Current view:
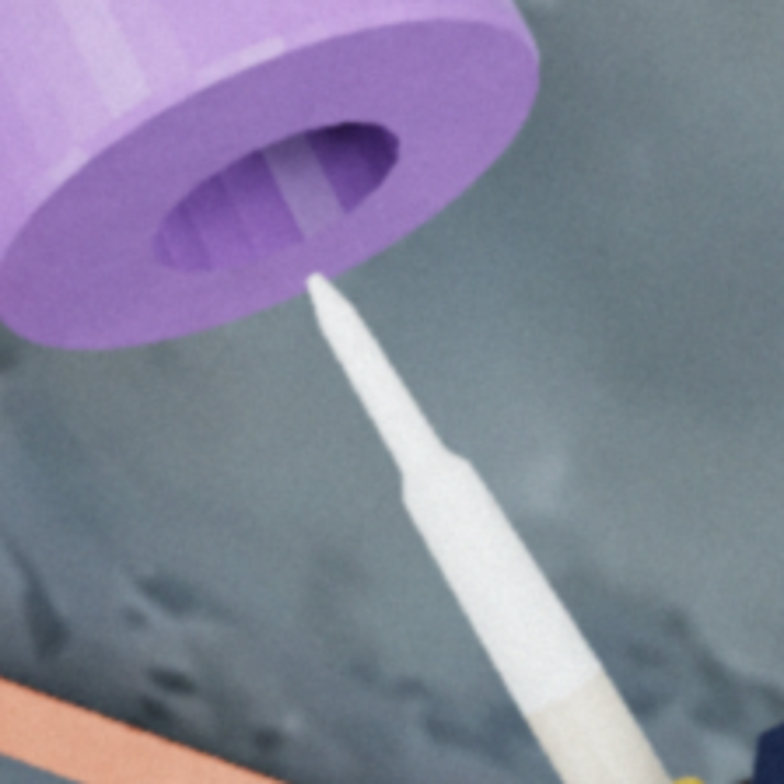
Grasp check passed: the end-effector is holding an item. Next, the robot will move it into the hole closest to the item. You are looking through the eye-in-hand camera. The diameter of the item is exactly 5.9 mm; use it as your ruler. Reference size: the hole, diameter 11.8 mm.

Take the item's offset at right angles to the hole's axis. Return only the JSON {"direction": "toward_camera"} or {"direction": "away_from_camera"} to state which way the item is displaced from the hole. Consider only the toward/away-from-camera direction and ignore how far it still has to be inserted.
{"direction": "toward_camera"}

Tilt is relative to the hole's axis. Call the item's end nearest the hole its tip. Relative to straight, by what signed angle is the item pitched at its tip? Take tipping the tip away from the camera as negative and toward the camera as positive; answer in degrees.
+11°

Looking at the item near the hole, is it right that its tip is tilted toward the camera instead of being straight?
Yes

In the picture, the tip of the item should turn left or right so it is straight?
right
